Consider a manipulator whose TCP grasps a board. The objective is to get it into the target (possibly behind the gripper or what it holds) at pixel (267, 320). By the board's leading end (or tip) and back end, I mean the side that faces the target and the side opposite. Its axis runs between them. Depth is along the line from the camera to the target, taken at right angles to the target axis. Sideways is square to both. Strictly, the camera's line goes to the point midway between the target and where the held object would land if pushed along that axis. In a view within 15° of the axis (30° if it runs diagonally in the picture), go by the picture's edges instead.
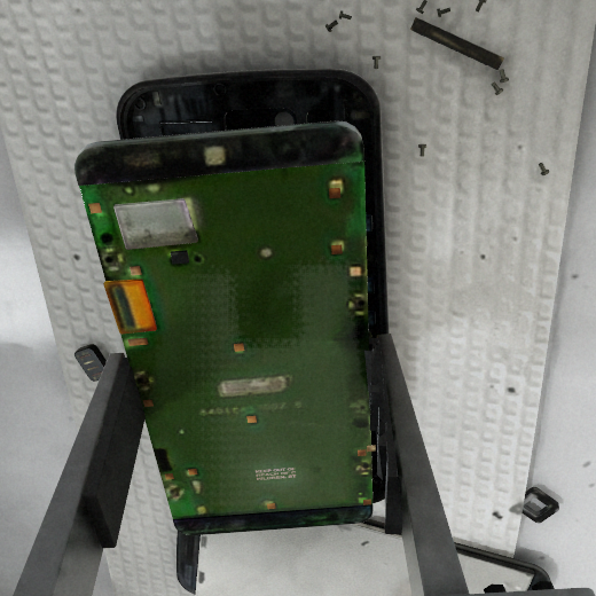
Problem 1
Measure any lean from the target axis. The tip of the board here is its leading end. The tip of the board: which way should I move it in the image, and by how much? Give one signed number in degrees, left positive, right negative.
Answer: -16°
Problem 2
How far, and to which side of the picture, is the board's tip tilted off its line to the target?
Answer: 16° to the left
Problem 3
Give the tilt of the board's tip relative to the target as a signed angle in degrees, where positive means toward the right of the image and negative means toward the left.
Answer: -16°
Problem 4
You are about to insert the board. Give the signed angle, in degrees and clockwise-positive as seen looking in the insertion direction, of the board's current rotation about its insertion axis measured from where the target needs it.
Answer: +2°
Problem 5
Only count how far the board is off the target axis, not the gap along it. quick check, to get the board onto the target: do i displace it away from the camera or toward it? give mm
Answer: toward the camera, 2.4 mm
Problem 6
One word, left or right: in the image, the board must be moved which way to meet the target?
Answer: left
